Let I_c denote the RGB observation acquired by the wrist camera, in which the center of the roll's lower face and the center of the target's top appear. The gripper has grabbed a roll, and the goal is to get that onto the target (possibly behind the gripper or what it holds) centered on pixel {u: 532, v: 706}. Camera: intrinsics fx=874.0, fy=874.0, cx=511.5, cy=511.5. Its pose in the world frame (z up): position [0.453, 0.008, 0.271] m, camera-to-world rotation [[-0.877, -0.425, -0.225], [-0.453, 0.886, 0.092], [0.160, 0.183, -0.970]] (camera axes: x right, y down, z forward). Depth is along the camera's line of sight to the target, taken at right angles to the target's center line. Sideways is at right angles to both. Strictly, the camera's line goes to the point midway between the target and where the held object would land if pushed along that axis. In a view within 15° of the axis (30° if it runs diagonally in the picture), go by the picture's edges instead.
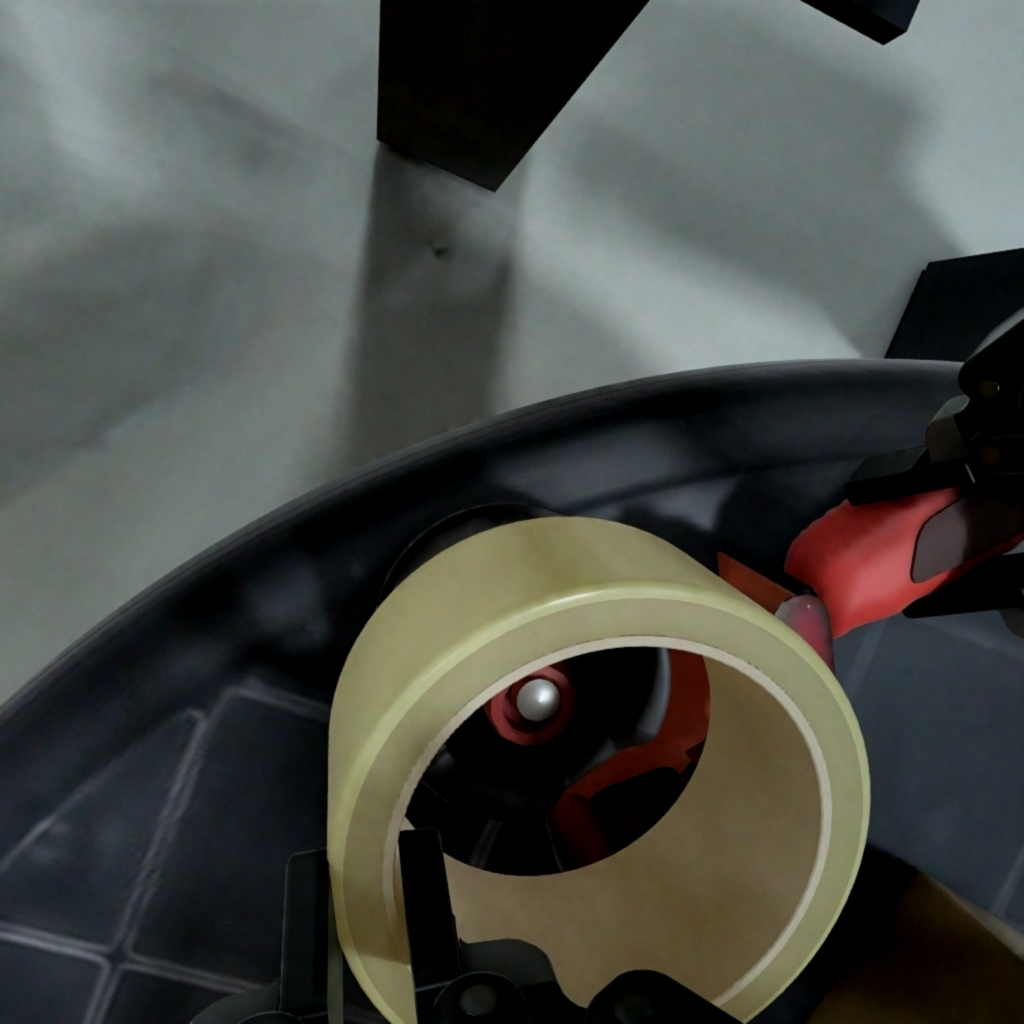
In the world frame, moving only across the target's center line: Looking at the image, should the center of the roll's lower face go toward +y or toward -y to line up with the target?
+y
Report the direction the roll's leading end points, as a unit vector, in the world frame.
[0.05, -0.02, -1.00]
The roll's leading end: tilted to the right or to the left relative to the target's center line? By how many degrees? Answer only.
Left, 1°
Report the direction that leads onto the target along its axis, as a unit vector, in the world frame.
[0.00, 0.00, -1.00]
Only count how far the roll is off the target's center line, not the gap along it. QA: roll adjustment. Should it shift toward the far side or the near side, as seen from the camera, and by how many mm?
Far side, 4.5 mm
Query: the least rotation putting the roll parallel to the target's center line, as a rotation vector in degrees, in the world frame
[1, 3, 0]
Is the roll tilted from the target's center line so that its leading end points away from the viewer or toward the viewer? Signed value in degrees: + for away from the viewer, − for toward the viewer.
-3
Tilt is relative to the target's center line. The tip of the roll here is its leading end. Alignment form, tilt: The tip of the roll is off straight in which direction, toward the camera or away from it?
The tip is off straight by 3° toward the camera.
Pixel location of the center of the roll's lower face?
(551, 725)
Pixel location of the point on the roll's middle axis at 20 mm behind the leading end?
(574, 770)
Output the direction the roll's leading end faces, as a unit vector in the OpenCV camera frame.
[-0.19, -0.23, 0.95]
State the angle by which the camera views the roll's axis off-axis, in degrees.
30°
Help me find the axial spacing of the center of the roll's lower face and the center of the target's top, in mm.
22.9 mm
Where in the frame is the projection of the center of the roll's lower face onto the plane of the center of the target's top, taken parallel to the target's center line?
(532, 687)
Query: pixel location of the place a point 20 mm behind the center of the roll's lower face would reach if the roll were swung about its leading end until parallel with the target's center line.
(571, 767)
